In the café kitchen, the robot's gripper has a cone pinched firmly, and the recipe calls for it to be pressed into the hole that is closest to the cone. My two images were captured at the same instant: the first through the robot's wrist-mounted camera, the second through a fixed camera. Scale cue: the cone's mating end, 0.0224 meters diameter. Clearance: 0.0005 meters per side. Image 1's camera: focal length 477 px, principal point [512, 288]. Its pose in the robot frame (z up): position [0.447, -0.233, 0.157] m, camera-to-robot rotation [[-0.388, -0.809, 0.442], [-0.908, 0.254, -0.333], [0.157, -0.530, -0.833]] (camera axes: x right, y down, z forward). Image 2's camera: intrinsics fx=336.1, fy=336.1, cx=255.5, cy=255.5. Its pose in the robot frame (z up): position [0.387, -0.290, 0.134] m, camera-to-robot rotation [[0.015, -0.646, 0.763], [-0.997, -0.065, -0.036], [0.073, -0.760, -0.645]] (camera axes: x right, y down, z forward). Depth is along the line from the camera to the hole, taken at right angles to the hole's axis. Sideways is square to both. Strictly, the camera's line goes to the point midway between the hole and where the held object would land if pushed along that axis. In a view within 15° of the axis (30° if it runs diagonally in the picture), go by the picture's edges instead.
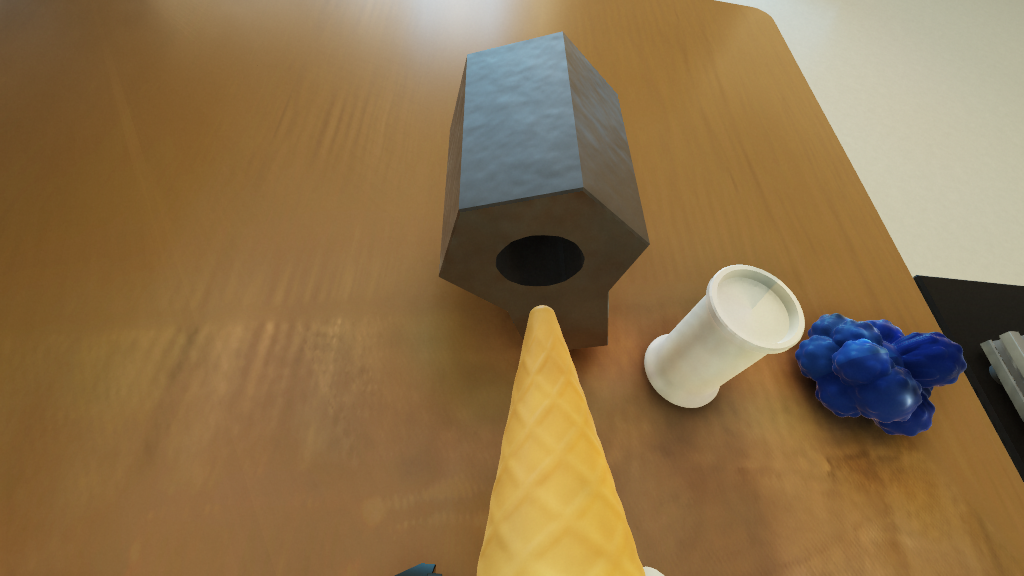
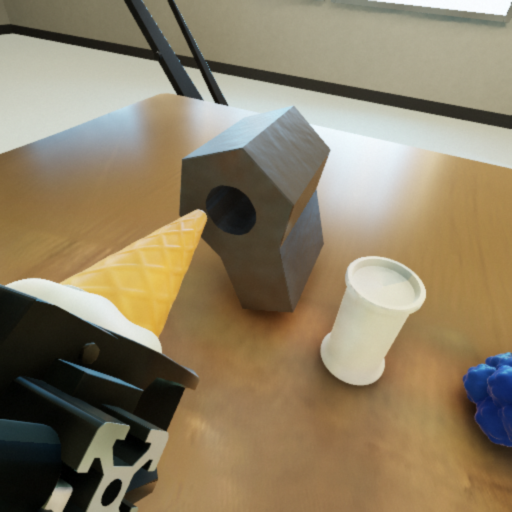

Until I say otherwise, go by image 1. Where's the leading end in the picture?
[541, 307]
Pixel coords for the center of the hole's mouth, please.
[539, 262]
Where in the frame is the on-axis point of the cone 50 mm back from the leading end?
[558, 561]
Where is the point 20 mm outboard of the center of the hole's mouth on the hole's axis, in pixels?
[544, 330]
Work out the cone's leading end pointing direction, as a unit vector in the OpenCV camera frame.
[-0.03, -0.88, 0.48]
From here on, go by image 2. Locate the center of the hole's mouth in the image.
[230, 211]
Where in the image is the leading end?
[202, 213]
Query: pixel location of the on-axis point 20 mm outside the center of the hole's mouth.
[206, 237]
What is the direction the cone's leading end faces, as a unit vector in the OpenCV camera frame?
[0.37, -0.62, 0.69]
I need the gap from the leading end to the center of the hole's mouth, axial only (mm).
18.6 mm
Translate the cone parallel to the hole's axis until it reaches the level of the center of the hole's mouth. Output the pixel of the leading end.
[225, 191]
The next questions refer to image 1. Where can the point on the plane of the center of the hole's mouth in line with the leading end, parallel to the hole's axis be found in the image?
[537, 241]
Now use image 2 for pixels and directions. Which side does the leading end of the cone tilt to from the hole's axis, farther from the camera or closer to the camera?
Closer
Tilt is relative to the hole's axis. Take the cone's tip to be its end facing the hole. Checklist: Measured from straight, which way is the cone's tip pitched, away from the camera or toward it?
The tip is pitched 2° toward the camera.
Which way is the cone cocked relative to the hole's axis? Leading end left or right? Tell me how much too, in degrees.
Left, 3 deg
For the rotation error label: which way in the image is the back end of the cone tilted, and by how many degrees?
Right, 3°
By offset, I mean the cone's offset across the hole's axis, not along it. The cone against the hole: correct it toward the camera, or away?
away
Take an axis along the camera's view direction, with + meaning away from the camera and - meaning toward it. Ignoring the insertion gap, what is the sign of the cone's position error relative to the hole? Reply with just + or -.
-
